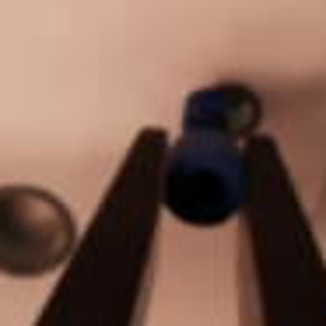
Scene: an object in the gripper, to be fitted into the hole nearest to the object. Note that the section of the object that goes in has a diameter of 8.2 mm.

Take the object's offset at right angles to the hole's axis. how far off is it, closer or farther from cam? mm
closer, 3 mm
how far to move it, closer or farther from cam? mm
farther, 3 mm
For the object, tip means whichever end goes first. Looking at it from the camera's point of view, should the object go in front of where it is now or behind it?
behind
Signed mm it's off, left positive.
5 mm
